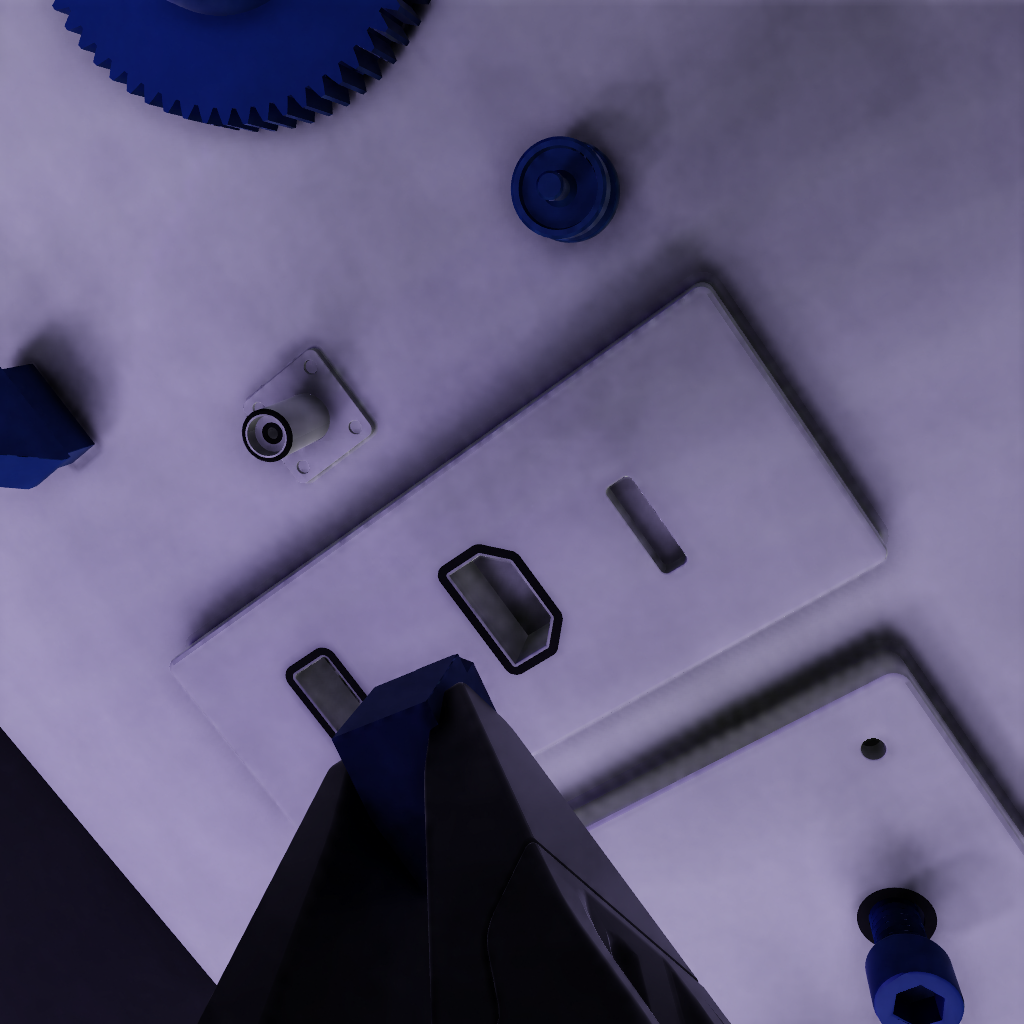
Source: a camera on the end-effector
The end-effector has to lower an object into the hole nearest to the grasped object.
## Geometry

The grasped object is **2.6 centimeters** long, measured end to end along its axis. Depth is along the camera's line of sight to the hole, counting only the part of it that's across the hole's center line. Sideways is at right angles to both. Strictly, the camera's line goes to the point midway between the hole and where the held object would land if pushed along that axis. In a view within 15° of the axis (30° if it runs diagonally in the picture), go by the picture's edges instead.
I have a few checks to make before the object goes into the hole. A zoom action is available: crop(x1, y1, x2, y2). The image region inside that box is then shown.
crop(190, 480, 700, 990)
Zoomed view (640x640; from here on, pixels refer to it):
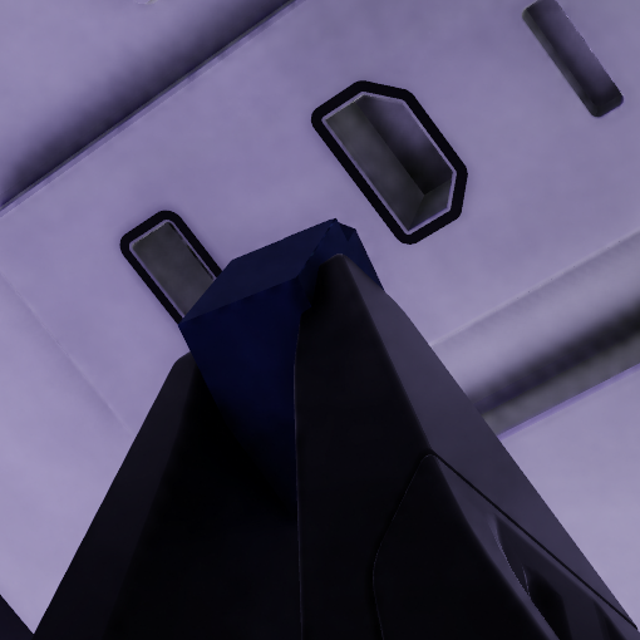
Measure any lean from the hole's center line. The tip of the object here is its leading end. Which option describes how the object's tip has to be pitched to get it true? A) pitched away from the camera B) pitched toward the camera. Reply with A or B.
B
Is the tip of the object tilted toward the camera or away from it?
away
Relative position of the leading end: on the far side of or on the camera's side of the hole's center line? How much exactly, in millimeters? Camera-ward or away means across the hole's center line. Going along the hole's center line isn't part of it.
far side, 4.5 mm
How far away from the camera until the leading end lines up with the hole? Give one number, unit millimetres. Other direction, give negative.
-4.5
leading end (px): (347, 292)
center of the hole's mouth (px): (396, 157)
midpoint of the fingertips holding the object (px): (287, 341)
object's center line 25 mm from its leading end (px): (291, 400)
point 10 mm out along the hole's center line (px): (379, 188)
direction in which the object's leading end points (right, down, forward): [0.15, -0.17, 0.97]
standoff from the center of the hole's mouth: 27.0 mm
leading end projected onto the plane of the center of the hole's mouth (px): (397, 193)
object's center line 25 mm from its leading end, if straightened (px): (278, 427)
